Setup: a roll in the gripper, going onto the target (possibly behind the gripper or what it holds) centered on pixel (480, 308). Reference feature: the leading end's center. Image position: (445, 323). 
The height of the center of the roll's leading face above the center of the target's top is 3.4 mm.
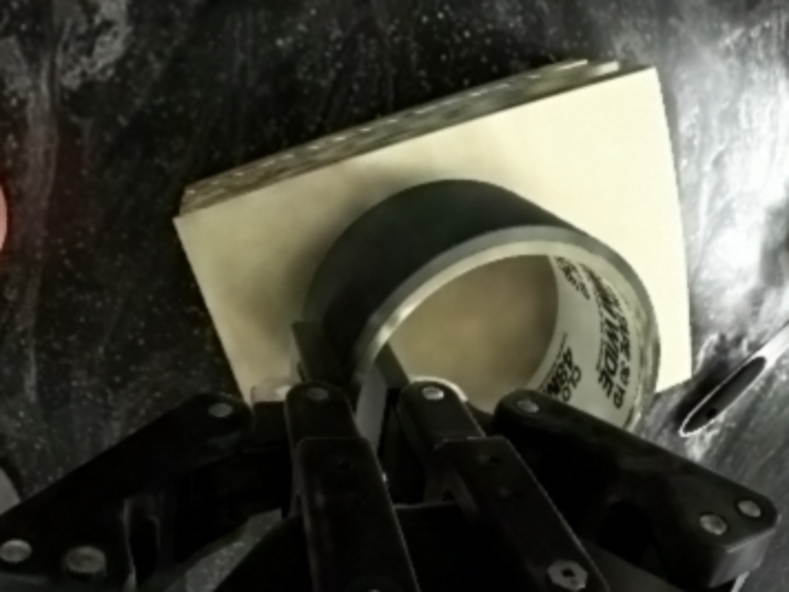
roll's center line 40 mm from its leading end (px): (495, 387)
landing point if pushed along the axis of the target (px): (442, 319)
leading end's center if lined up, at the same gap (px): (484, 312)
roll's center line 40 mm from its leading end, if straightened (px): (493, 383)
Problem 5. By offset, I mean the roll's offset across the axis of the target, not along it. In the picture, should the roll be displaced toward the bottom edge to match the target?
No
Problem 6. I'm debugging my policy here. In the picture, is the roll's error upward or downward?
Downward
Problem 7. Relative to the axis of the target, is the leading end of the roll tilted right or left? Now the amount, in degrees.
left, 1°
